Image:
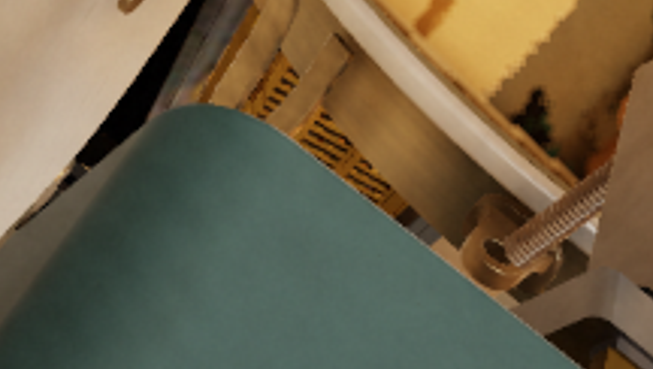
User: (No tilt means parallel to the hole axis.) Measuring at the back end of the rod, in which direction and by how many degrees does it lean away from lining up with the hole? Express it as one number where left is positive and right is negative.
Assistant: -14.9°

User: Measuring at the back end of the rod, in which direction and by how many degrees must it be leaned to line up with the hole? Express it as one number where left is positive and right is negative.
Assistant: +14.9°

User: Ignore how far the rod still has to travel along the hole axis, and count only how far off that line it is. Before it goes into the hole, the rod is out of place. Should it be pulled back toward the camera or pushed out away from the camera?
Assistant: Pushed out

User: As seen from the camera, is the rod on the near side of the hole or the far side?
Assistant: near

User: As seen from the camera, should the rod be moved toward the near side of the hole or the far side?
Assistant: far
